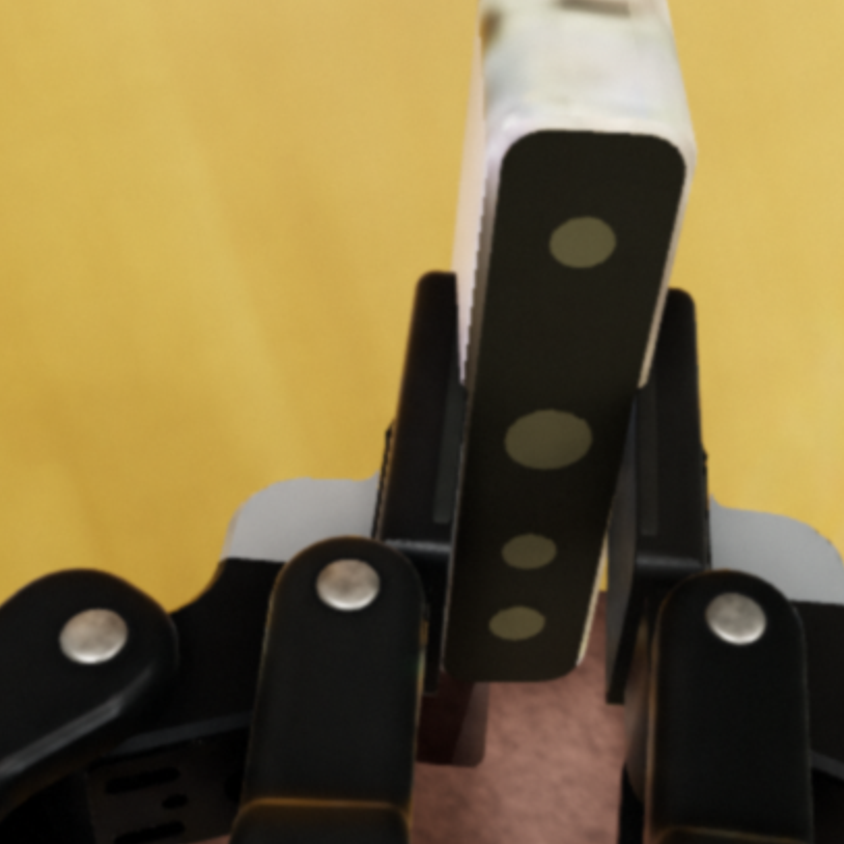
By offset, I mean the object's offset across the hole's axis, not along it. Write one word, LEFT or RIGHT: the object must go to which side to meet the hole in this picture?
LEFT
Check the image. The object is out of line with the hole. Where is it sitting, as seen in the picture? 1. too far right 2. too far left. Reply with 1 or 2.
1
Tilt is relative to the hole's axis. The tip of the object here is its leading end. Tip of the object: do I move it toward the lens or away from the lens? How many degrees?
Toward the lens, 9.0°
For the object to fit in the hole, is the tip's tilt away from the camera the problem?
Yes
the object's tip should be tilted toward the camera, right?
yes
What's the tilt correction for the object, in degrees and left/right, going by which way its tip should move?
4.6° left
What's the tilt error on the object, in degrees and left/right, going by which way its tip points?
4.6° right
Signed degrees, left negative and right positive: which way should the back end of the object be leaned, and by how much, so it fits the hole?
+4.6°
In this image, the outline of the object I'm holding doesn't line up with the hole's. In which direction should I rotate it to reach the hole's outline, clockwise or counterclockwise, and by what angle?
Clockwise, 6.7°.
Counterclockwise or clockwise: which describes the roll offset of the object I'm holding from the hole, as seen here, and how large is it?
Counterclockwise, 6.7°.
